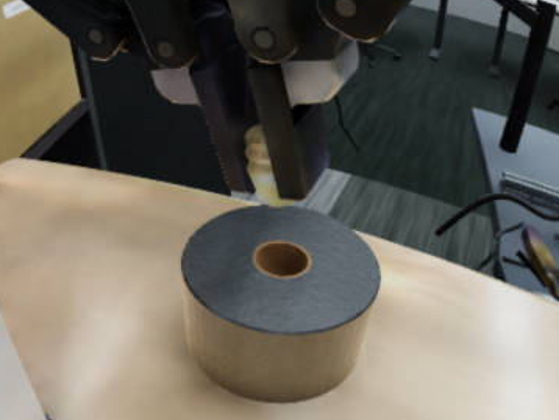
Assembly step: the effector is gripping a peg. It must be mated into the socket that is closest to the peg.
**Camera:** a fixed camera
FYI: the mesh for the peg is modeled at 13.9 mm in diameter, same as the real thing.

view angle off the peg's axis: 48 degrees
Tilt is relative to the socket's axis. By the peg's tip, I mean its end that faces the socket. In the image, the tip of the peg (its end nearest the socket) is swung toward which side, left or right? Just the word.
right
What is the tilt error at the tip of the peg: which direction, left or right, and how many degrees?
Right, 18°
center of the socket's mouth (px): (282, 258)
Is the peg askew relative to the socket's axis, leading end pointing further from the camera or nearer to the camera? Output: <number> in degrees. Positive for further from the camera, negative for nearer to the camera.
13
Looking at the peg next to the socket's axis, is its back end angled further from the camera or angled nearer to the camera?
nearer
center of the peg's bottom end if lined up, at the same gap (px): (286, 209)
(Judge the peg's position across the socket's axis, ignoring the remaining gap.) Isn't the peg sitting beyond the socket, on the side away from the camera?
Yes
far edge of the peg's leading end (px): (282, 174)
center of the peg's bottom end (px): (282, 190)
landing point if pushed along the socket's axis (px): (279, 239)
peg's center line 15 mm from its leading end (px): (267, 150)
